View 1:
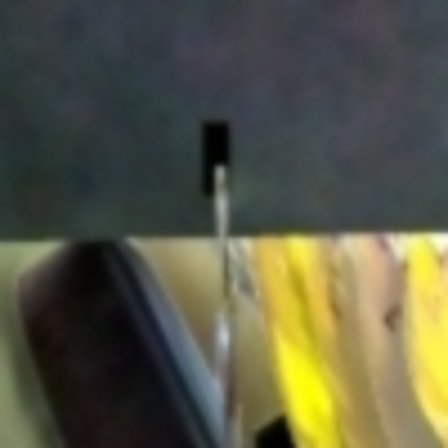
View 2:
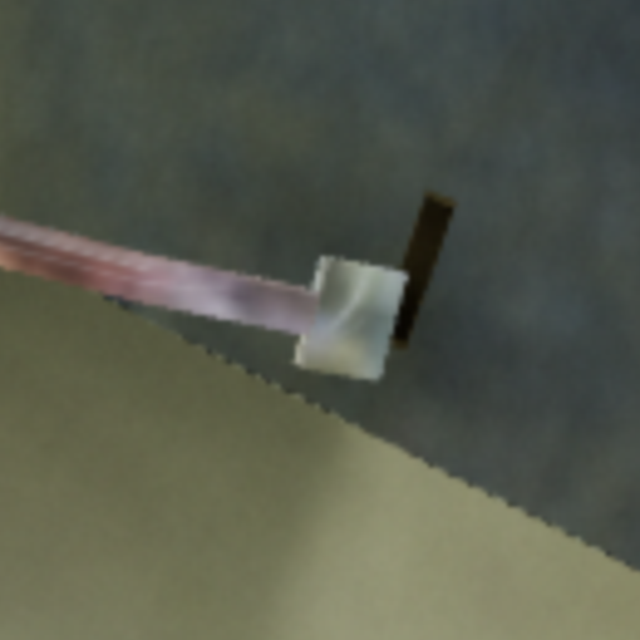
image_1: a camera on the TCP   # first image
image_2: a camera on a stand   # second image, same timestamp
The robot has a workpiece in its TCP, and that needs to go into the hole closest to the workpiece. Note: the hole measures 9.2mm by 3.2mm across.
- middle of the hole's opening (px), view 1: (216, 158)
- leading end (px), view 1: (221, 190)
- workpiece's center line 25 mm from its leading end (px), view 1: (224, 296)
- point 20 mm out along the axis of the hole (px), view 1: (218, 226)
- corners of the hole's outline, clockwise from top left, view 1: (203, 124), (229, 124), (229, 193), (203, 193)
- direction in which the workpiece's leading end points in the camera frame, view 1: [-0.07, -0.33, 0.94]
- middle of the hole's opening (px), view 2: (416, 271)
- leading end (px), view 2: (389, 327)
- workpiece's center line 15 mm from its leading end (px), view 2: (194, 285)
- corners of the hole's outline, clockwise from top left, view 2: (426, 196), (453, 208), (405, 345), (379, 332)
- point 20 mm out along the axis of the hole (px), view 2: (160, 187)
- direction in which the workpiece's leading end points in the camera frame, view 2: [0.74, 0.07, 0.67]
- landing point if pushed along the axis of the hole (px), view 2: (400, 330)
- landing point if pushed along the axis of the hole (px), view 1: (221, 187)
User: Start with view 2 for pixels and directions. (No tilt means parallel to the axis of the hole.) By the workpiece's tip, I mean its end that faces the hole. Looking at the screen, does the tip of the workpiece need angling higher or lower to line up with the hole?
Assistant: Lower
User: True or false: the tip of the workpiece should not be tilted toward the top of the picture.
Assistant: True
